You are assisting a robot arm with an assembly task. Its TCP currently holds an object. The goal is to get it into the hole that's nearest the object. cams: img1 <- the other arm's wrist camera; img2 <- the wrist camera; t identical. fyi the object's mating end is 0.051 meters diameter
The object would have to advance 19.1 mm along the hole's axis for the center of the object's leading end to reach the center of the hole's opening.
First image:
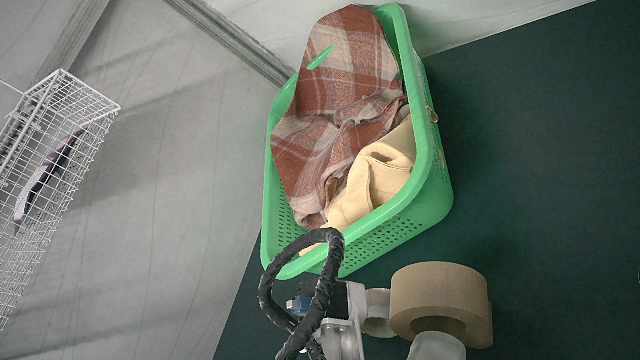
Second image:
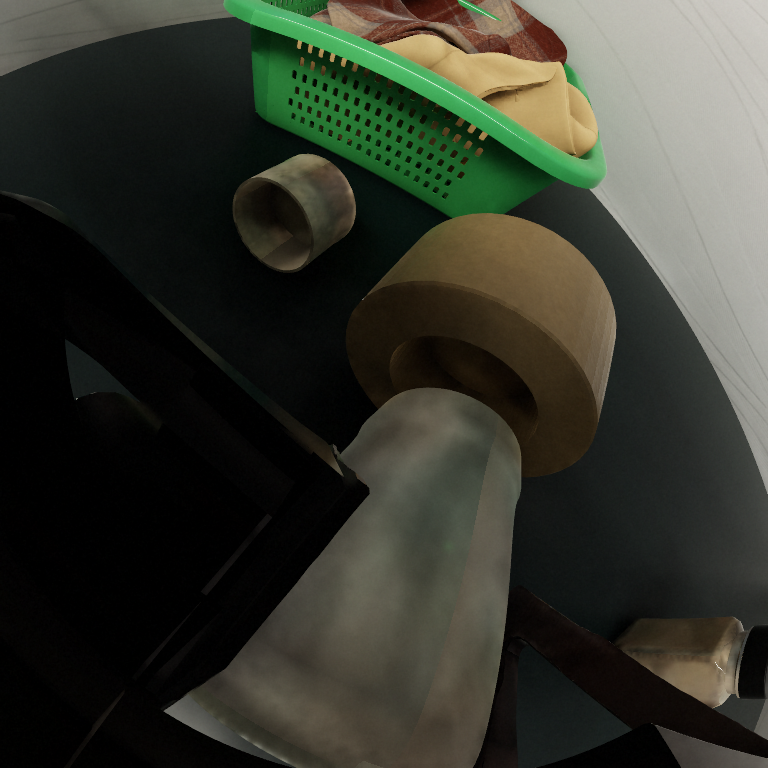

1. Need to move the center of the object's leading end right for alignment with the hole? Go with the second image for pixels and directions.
No
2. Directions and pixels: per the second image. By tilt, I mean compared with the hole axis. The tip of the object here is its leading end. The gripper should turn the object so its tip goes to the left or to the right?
So the tip goes to the right.
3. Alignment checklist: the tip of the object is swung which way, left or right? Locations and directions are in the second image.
left
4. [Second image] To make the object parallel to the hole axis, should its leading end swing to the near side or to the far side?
Near side
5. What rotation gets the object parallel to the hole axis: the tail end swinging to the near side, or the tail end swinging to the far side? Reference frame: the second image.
Far side
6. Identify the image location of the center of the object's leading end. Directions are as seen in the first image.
[439, 346]
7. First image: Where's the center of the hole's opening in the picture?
[438, 327]
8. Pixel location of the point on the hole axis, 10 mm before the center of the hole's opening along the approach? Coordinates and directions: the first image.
[437, 338]
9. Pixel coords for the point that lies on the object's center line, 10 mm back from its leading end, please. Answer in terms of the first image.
[437, 356]
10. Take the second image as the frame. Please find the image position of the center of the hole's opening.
[460, 399]
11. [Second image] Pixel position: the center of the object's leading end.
[445, 450]
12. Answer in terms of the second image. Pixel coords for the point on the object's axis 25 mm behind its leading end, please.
[415, 515]
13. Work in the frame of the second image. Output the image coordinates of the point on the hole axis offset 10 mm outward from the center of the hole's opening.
[447, 422]
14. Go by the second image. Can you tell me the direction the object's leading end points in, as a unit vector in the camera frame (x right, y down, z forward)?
[0.40, -0.57, 0.72]
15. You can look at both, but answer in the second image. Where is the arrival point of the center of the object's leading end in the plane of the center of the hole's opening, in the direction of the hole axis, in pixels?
[470, 403]
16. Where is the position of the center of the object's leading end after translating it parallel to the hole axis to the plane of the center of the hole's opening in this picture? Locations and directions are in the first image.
[439, 326]
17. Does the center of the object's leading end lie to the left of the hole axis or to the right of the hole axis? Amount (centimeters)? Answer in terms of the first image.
0.16 cm right
